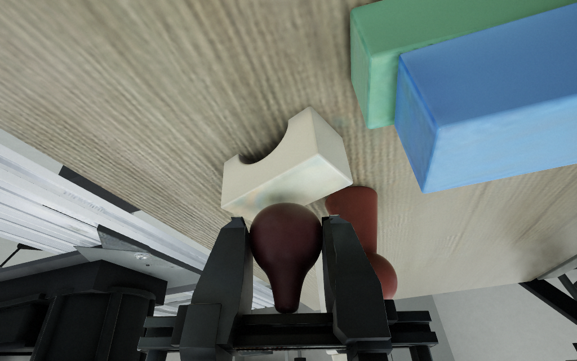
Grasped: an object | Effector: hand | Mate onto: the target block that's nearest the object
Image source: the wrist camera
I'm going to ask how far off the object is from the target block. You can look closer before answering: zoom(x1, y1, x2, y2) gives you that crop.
zoom(160, 91, 430, 361)
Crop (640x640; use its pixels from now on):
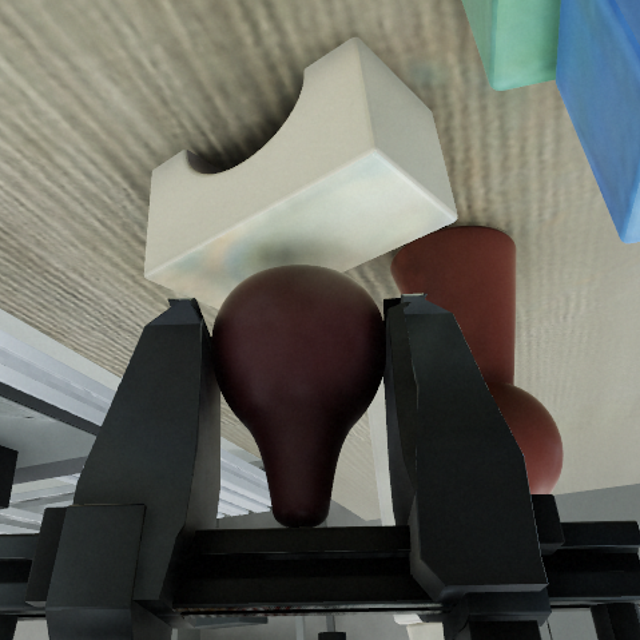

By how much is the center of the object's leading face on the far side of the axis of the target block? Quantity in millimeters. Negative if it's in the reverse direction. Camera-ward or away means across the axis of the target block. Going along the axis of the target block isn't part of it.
3.1

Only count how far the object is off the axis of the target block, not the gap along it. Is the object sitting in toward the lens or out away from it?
out

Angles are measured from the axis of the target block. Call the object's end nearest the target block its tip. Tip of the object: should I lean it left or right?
Left.

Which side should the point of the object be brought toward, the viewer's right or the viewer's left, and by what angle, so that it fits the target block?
The viewer's left, 3°

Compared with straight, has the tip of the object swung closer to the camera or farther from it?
farther

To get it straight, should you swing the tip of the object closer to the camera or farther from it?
closer
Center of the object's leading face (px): (298, 306)
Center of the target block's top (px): (295, 251)
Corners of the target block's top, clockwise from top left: (140, 279), (376, 150), (461, 221), (239, 320)
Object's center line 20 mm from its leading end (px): (299, 401)
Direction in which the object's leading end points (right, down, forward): [-0.01, -0.75, 0.66]
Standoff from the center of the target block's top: 10.7 mm
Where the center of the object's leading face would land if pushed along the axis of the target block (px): (295, 259)
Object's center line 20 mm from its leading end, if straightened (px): (306, 406)
